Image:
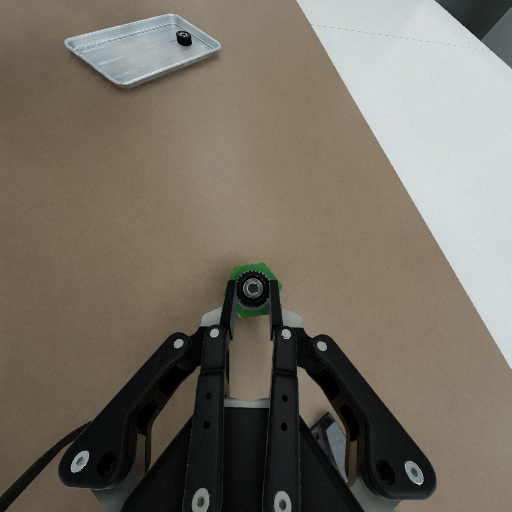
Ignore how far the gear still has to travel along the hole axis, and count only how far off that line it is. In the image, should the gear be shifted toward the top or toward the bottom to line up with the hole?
Toward the bottom

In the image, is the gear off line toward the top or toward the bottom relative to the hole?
Toward the top

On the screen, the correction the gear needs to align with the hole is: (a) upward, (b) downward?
(b) downward
